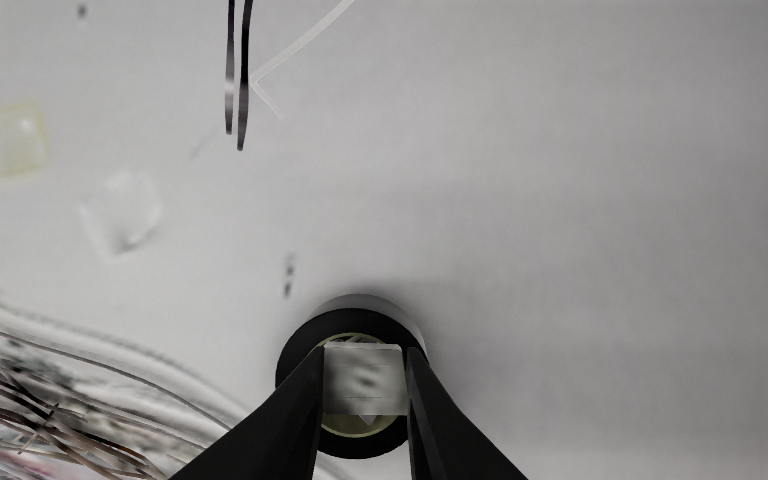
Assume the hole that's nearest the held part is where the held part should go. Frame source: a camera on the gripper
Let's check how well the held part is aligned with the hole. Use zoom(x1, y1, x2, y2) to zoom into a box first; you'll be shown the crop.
zoom(200, 250, 430, 480)
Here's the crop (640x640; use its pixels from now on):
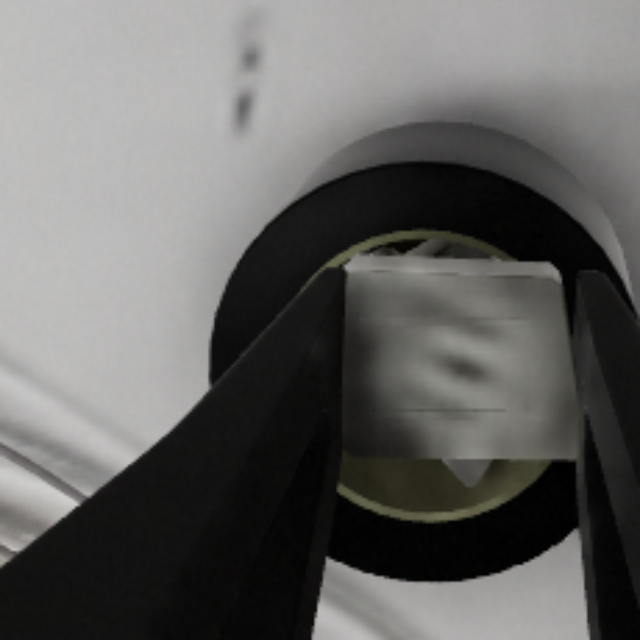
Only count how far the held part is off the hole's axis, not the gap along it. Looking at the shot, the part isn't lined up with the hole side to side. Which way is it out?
Right
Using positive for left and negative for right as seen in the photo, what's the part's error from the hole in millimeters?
-3.9 mm
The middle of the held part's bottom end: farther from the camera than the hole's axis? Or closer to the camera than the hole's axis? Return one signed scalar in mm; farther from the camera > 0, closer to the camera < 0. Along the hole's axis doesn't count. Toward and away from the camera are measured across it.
-8.6
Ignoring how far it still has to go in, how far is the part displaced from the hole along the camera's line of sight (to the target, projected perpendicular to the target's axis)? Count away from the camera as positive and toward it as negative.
-8.6 mm
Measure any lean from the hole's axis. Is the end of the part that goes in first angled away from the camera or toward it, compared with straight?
away
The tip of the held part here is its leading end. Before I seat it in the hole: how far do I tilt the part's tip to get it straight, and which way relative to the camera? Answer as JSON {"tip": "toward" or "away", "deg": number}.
{"tip": "toward", "deg": 12}
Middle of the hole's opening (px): (425, 378)
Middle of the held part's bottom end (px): (464, 341)
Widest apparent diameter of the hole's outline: 287 px
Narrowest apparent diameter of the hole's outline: 272 px
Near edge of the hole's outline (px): (452, 240)
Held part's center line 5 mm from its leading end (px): (462, 354)
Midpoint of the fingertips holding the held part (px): (463, 309)
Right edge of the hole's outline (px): (567, 407)
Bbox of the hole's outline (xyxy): [285, 238, 569, 512]
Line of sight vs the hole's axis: 31 degrees
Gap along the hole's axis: 5.1 mm
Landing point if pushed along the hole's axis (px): (467, 321)
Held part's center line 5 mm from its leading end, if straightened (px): (460, 363)
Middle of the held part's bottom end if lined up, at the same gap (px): (420, 401)
